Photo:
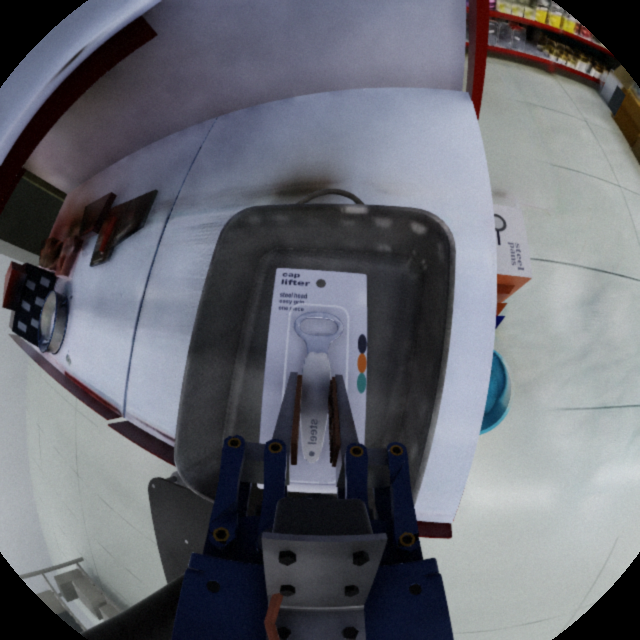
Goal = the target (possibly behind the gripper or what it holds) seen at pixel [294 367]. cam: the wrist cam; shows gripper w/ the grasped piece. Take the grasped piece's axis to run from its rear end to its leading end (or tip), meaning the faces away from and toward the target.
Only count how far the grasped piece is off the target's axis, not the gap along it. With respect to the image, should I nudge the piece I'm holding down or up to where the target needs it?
up
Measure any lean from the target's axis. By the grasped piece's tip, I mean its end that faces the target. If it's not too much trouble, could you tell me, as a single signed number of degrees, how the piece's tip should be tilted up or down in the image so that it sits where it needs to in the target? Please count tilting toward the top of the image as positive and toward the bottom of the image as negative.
+7.5°
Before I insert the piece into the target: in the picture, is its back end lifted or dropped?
Lifted
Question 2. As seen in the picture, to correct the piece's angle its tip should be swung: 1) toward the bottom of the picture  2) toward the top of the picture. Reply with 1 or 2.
2
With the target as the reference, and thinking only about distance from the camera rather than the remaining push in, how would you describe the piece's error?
Closer to the camera than the target
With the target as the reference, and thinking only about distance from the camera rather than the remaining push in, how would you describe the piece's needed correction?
Further from the camera
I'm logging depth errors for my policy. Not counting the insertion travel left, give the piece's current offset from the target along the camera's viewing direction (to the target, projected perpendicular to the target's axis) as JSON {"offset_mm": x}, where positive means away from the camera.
{"offset_mm": -28}
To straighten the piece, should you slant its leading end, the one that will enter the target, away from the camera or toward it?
toward
